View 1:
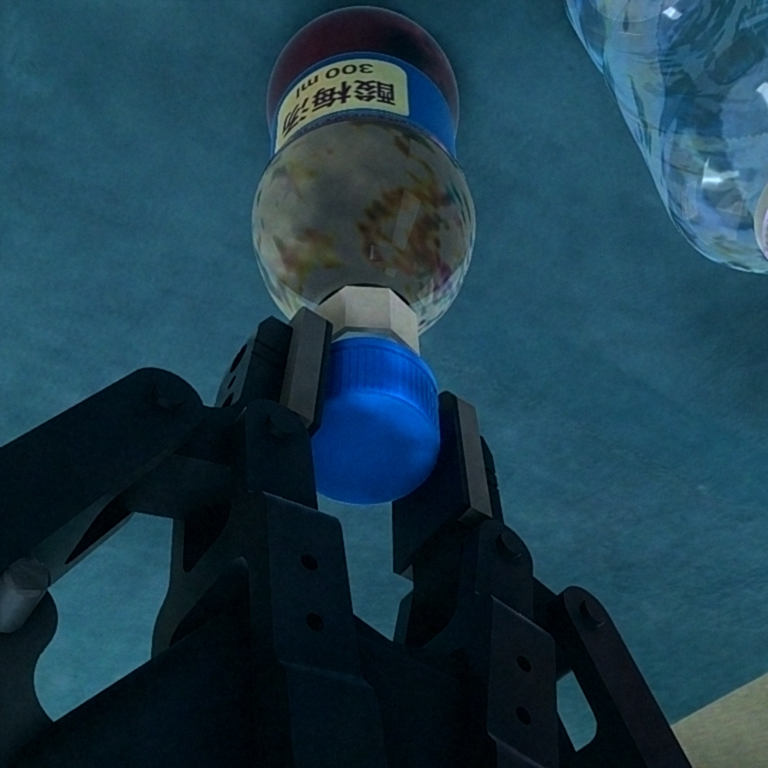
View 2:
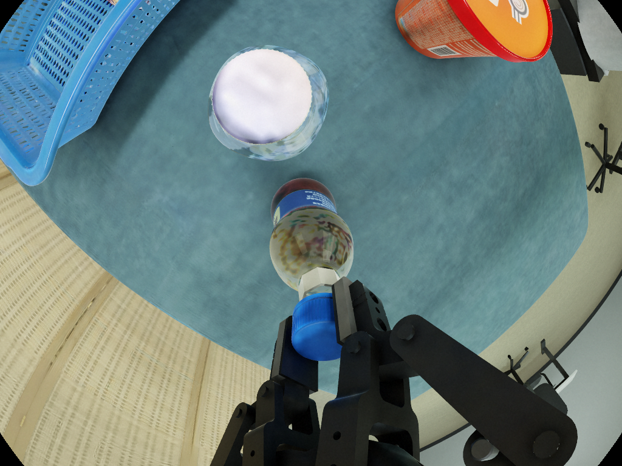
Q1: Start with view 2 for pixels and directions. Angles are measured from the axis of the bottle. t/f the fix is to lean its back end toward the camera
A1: false
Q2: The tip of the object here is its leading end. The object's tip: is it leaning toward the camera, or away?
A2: away
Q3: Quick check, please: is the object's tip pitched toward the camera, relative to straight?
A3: No
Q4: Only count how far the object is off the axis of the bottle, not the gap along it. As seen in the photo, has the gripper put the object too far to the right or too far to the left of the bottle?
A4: It has put it too far to the left.
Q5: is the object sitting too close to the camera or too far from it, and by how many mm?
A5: too close to the camera, 0.6 mm
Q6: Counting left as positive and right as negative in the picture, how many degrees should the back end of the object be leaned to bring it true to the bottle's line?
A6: -6°
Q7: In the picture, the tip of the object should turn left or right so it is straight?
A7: left
